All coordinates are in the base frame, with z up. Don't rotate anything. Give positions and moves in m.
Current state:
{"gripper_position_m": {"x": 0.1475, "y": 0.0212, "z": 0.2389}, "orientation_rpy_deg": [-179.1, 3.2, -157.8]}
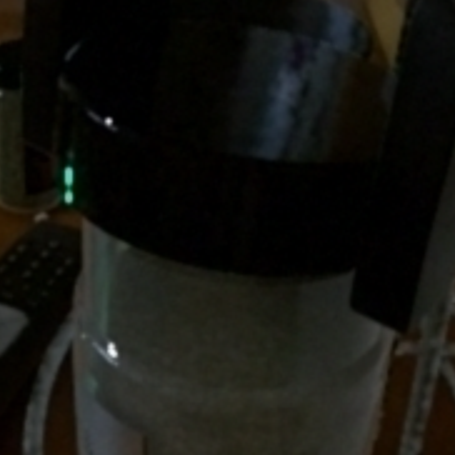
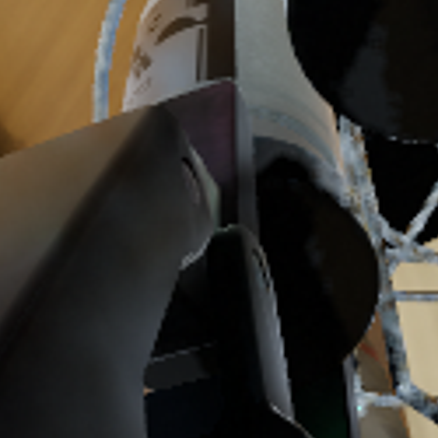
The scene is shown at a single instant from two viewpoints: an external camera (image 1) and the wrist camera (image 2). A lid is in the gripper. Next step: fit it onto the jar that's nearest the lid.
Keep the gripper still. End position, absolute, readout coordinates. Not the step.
{"x": 0.1475, "y": 0.0212, "z": 0.2389}
